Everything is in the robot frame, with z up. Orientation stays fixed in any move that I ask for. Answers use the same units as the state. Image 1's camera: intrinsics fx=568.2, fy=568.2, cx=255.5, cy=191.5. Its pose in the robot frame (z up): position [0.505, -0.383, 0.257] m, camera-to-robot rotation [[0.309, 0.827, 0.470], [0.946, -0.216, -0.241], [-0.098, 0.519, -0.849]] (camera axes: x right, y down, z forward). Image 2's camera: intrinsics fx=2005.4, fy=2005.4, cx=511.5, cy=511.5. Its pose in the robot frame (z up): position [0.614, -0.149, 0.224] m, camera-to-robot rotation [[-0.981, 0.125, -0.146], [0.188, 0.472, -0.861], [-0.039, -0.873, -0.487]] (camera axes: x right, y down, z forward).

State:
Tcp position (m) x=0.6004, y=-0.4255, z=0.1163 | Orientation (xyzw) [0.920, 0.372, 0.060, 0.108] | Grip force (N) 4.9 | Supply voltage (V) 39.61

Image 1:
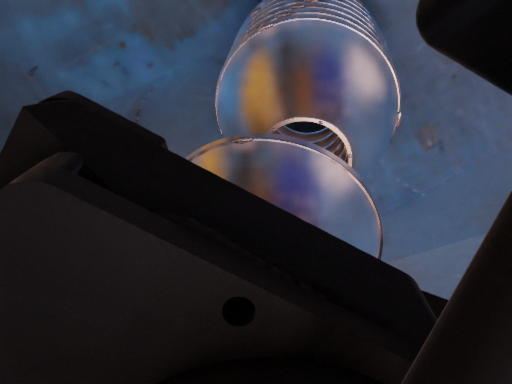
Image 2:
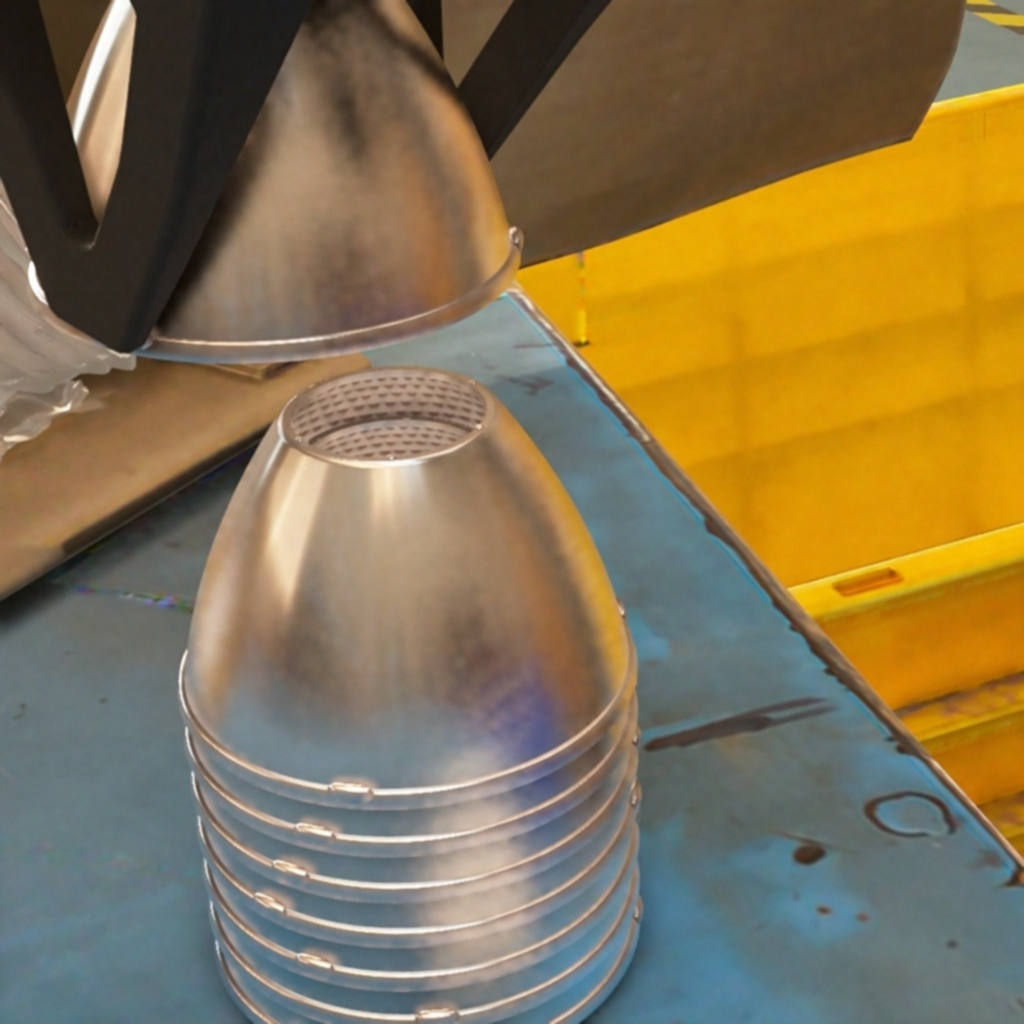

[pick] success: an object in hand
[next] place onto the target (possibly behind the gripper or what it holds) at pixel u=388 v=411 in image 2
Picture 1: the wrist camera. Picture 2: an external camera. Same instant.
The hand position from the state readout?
x=0.6004, y=-0.4255, z=0.1163
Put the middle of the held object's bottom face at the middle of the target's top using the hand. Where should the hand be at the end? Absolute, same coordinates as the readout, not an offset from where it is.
x=0.5872, y=-0.4104, z=0.0981
